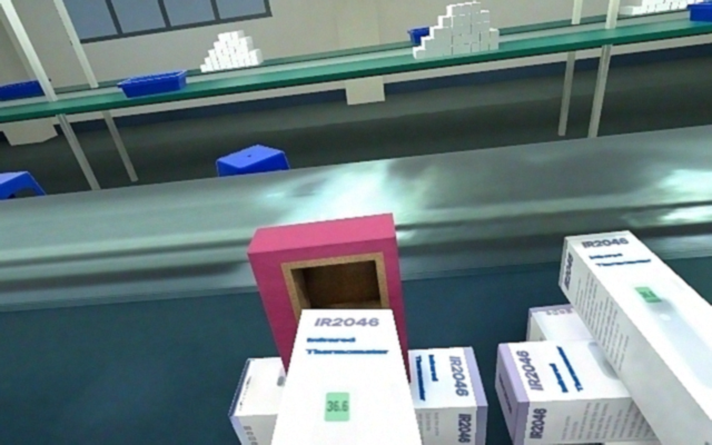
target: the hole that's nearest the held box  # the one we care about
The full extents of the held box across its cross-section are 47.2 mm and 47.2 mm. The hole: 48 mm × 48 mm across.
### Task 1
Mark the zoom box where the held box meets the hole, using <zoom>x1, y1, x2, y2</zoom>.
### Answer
<zoom>220, 150, 510, 440</zoom>
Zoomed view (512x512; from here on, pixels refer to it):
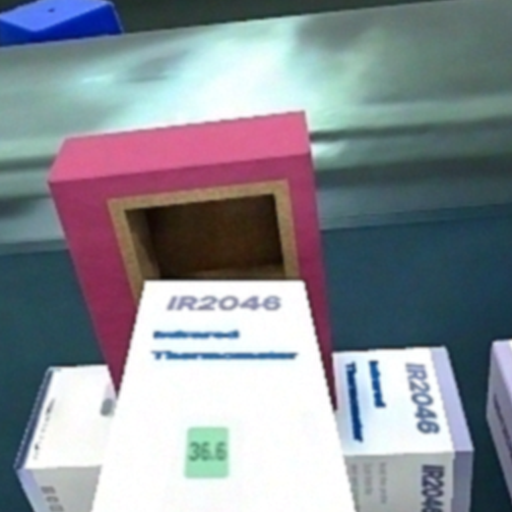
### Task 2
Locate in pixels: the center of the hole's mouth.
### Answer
(210, 260)
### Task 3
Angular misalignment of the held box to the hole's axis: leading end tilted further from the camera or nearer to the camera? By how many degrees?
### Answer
further, 14°
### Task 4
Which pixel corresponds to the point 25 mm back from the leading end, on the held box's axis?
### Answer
(224, 399)
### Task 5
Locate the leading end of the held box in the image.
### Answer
(224, 348)
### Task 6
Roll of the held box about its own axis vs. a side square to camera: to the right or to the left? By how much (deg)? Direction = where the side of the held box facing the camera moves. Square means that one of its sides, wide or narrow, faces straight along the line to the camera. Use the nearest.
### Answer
0°
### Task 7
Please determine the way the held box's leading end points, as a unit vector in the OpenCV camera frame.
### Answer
[-0.02, -0.26, 0.96]
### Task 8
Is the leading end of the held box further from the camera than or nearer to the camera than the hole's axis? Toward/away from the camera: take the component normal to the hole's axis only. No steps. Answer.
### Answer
further
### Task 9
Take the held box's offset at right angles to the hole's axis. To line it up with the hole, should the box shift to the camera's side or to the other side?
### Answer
the camera's side
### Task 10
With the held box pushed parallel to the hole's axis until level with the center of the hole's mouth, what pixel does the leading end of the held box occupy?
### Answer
(226, 291)
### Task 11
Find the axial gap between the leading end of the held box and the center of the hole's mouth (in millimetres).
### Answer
25.4 mm
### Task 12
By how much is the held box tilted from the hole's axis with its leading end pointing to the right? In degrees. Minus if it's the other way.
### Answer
-1
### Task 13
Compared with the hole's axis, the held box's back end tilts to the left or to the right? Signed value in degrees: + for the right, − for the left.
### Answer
1
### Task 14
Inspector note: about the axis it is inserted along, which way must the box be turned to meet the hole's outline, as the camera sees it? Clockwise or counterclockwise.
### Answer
counterclockwise
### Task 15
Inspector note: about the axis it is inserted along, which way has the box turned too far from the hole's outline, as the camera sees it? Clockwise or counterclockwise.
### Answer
clockwise
